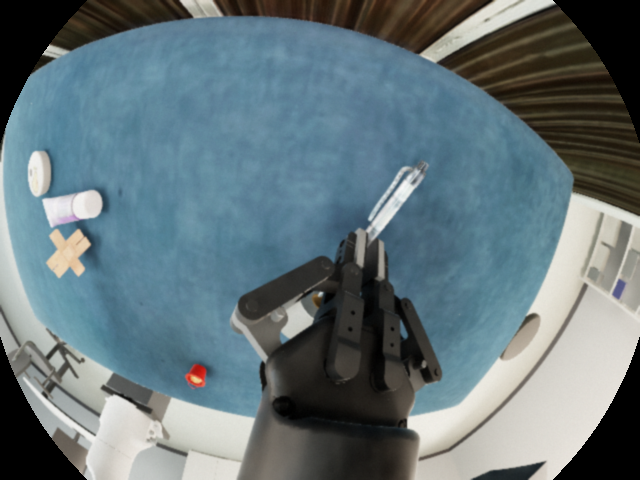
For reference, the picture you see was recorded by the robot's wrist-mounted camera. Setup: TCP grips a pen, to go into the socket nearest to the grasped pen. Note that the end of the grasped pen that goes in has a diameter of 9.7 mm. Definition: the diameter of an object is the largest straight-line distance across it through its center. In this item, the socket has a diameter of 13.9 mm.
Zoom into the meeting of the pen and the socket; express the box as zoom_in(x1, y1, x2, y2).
zoom_in(270, 250, 370, 350)
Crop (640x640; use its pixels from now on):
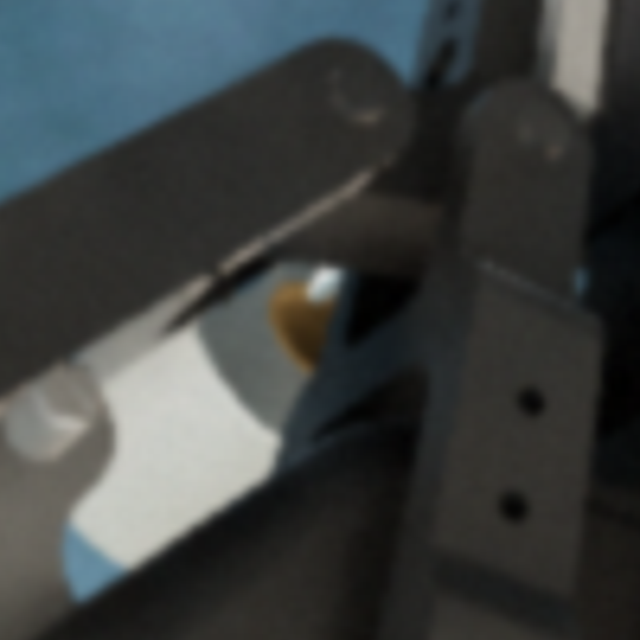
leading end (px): [317, 294]
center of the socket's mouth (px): [315, 330]
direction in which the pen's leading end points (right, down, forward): [-0.49, 0.72, 0.49]
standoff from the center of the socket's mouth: 7.5 mm
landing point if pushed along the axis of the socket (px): [285, 319]

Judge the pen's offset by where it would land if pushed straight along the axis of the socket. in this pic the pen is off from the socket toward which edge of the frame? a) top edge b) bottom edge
a

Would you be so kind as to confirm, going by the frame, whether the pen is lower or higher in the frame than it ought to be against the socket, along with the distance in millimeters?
Higher, 3.9 mm

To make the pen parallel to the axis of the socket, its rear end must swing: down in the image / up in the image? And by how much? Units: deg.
Hard to tell from this view: somewhere between 5° up and 25° down. I'd look again from closer, or from another side.

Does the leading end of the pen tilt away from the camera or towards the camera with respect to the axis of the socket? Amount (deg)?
Unclear from this view: probably between 12° towards and 18° away. A closer look or another angle would help.
